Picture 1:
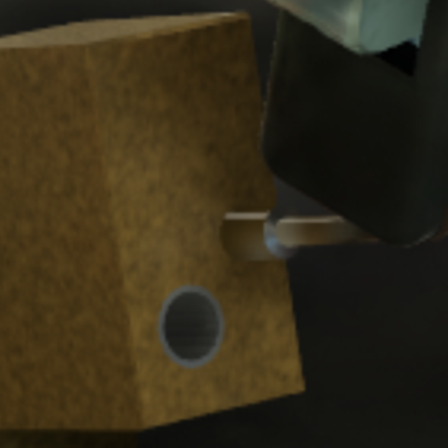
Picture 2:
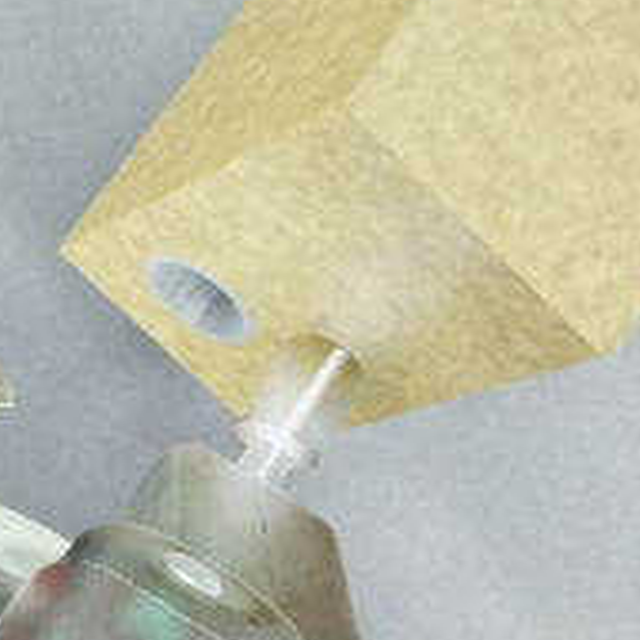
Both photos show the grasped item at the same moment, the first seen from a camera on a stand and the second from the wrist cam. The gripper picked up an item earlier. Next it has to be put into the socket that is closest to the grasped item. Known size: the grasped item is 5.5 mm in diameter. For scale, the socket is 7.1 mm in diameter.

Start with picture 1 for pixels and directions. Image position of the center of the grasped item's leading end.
(237, 234)
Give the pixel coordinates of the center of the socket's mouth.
(191, 326)
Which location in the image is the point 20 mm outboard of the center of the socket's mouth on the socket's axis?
(310, 324)
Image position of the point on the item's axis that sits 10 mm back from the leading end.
(302, 231)
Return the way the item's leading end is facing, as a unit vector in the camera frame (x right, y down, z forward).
[-0.70, 0.03, 0.72]
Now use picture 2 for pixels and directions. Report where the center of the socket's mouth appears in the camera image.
(197, 299)
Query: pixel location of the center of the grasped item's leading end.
(329, 358)
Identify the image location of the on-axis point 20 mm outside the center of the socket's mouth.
(27, 528)
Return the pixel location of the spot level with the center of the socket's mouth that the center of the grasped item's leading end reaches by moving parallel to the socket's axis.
(335, 349)
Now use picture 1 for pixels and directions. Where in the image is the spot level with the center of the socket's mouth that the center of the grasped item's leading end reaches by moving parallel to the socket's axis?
(233, 234)
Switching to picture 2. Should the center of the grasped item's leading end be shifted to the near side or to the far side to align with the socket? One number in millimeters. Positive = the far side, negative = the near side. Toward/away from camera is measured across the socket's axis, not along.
+6
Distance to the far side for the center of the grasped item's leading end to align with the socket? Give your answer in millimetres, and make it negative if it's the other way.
+6
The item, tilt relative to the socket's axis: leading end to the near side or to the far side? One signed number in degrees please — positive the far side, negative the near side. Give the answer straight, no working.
-1
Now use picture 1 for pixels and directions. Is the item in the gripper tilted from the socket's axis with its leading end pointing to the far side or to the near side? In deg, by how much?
4° to the near side
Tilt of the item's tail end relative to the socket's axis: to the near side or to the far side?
Far side
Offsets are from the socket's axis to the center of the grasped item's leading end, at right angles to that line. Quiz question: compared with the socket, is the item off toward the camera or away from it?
Away from it
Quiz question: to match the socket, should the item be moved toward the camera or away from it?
Toward it
